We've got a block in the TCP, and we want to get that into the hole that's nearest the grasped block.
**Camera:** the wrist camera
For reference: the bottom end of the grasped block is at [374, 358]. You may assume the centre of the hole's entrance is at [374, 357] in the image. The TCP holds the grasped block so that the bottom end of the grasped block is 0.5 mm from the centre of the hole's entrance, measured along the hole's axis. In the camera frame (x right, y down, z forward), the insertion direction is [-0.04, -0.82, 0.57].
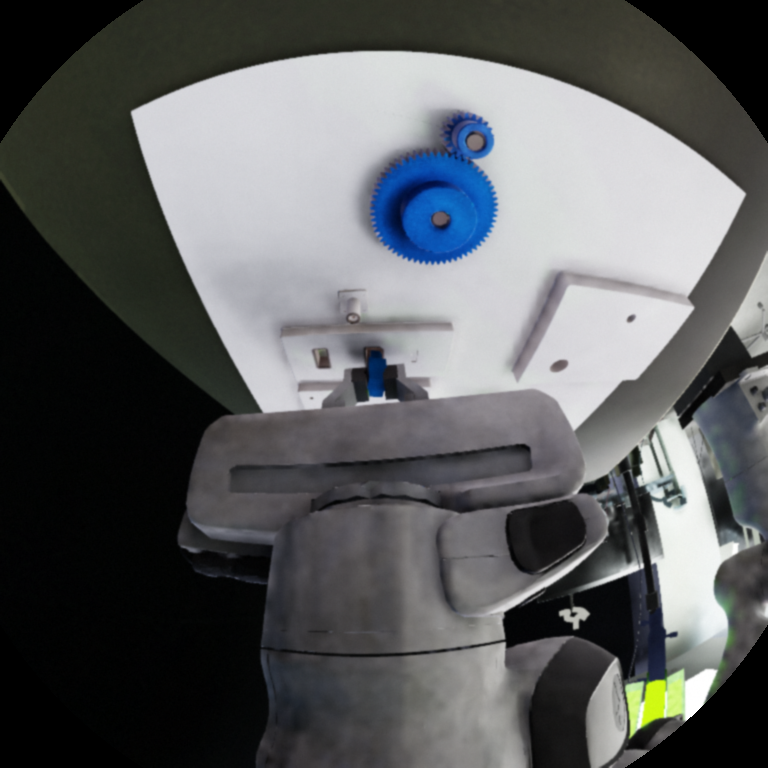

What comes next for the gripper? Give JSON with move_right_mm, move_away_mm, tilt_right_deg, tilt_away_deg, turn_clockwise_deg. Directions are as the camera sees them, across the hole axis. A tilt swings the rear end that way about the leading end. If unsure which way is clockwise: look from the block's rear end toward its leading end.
{"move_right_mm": 0.0, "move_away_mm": -0.6, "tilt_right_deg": -1, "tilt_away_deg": 0, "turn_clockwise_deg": -11}

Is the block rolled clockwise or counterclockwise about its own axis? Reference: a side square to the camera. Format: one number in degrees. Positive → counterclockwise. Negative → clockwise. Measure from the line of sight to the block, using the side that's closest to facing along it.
-12

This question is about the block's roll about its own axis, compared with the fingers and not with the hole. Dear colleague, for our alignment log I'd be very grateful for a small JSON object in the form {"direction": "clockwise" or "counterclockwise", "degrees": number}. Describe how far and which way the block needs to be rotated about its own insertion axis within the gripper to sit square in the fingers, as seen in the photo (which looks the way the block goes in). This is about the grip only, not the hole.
{"direction": "counterclockwise", "degrees": 15}
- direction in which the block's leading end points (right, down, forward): [-0.06, -0.82, 0.57]
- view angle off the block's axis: 50°
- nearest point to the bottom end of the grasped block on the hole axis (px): [374, 357]
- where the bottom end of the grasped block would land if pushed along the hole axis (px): [374, 357]
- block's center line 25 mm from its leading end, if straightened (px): [375, 387]
